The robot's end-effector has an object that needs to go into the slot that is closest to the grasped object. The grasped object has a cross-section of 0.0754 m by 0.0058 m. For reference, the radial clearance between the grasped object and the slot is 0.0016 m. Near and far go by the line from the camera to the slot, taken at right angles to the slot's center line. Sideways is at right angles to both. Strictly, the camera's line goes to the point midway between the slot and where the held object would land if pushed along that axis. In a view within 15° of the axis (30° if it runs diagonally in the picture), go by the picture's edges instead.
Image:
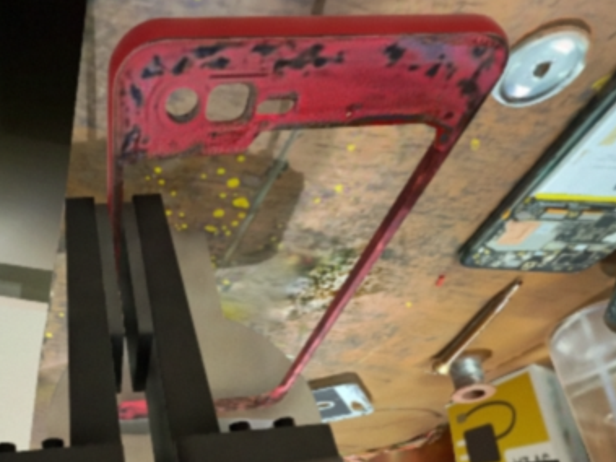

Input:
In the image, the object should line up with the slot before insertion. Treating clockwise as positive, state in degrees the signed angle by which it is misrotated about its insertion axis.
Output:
-8°

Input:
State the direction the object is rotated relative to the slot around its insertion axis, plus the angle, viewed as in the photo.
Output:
counterclockwise, 8°

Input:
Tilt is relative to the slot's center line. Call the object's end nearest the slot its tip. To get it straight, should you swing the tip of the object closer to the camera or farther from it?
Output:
farther

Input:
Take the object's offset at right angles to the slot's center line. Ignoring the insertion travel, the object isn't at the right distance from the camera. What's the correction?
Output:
Bring it closer to the camera.
